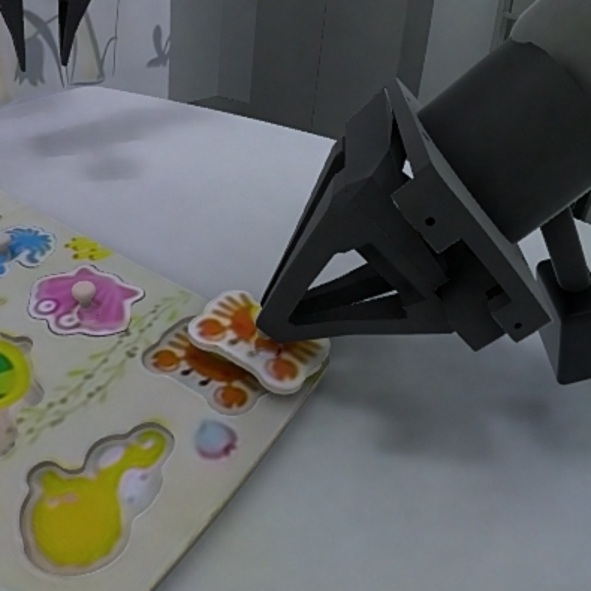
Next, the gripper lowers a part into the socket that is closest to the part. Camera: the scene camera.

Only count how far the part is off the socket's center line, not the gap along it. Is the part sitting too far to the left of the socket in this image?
No

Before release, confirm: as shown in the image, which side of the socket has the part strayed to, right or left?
Right

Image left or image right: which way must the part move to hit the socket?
Image left

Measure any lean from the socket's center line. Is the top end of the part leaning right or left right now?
Right

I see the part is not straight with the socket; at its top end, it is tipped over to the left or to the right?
It is tipped to the right.

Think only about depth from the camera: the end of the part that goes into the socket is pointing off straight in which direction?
Away from the camera

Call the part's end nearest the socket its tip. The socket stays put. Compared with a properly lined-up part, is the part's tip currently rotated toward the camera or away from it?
The tip is rotated 2° away from the camera.

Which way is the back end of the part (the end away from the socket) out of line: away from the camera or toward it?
Toward it

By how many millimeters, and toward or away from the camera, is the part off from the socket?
7.6 mm away from the camera.
